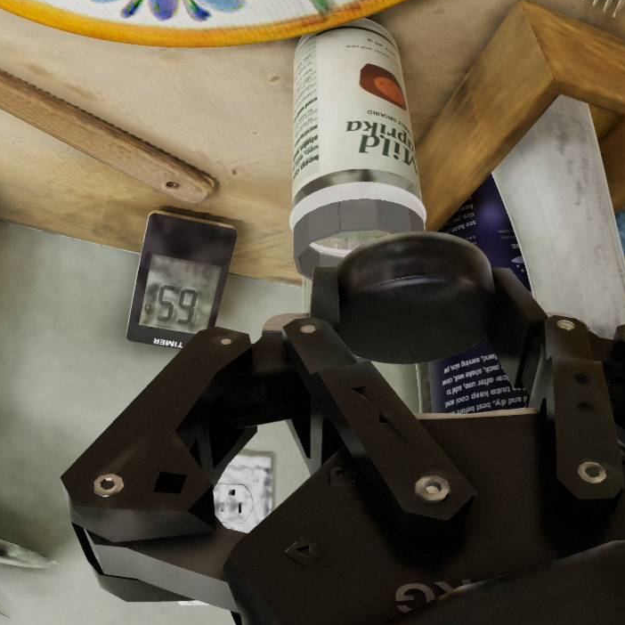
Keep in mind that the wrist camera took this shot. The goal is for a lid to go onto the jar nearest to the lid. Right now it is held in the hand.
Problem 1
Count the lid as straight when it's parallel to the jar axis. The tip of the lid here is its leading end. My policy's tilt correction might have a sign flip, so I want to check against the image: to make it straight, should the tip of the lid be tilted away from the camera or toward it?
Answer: The tip should be tilted toward the camera.
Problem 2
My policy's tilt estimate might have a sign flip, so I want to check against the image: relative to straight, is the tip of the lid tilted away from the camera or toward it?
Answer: The tip is tilted away from the camera.
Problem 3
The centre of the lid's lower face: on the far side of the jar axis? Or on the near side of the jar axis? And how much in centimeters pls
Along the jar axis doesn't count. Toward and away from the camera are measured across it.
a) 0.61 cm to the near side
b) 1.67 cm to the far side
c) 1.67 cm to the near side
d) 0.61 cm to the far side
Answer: a
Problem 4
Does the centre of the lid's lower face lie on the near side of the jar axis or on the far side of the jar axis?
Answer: Near side
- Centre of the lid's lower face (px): (411, 283)
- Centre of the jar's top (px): (360, 261)
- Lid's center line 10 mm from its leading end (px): (414, 310)
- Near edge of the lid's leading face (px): (410, 230)
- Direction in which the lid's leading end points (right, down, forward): [0.04, -0.73, 0.68]
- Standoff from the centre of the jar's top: 1.25 cm
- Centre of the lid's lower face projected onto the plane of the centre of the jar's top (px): (407, 249)
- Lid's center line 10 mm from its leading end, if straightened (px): (414, 313)
